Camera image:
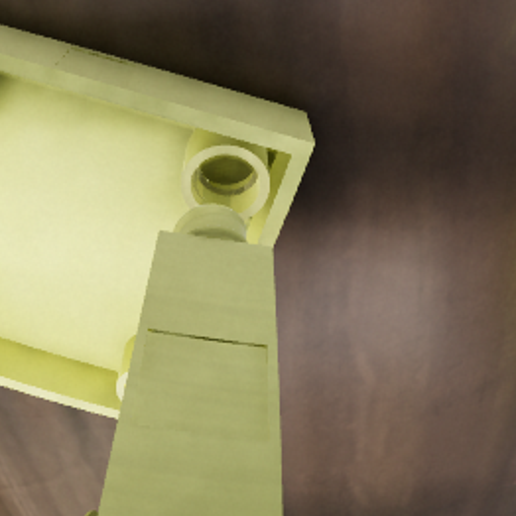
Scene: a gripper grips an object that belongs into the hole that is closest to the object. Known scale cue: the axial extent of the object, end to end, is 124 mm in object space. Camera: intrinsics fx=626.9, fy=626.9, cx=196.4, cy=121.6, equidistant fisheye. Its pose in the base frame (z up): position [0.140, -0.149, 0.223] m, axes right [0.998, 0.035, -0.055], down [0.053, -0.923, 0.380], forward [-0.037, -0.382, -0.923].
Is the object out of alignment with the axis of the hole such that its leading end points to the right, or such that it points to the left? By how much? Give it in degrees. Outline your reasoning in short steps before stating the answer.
Leading end at (212, 230)
50 mm back along its center line: (202, 345)
If it were straight, that would be at (205, 340)
The difference has a component of 3.2 px to the left
At about 4.2 px/mm, that's 3.2 / 4.2 = 0.8 mm
Its rear end leans asin(0.8 / 50) = 1° that way, so its leading end points to the right
Final answer: Right, 1 deg
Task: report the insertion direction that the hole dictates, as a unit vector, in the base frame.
[0.00, 0.00, -1.00]
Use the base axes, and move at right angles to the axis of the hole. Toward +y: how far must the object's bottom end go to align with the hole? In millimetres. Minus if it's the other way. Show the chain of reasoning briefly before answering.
Move to the right ≈ 3.4 mm, along [1.00, 0.01, 0.00]
Move further from the camera ≈ 3.3 mm, along [0.01, -1.00, 0.00]
y: 3.4 × 0.01 + 3.3 × -1.0 = -3.3 mm
Final answer: -3.3
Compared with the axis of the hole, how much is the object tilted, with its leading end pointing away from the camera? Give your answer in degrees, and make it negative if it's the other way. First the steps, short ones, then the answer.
If it were straight, the object would be seen about 32° from end-on
It's seen about 34° from end-on
Its rear end leans 34 - 32 = 2° further from the camera, so its leading end points nearer to the camera
Final answer: -2
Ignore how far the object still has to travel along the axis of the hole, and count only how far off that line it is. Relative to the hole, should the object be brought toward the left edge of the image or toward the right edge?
It should be brought toward the right edge.
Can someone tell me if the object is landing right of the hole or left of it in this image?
It's landing left of it.
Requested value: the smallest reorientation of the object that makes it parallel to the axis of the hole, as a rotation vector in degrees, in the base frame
[-2, 1, 0]
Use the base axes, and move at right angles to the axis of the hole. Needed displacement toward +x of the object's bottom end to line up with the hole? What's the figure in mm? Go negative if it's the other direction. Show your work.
Move to the right ≈ 3.4 mm, along [1.00, 0.01, 0.00]
Move further from the camera ≈ 3.3 mm, along [0.01, -1.00, 0.00]
x: 3.4 × 1.0 + 3.3 × 0.01 = 3.4 mm
Final answer: 3.4
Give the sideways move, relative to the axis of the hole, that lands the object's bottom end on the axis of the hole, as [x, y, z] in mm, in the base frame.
[3.4, -3.3, 0.0]
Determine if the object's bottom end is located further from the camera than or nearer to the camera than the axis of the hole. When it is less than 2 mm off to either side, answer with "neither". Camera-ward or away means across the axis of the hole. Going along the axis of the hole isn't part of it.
Nearer
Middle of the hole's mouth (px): (225, 185)
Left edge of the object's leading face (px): (179, 228)
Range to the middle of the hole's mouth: 22.4 cm
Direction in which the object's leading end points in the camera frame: [0.07, -0.41, 0.91]
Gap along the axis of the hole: 35.2 mm
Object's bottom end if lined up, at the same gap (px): (223, 239)
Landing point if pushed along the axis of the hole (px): (216, 177)
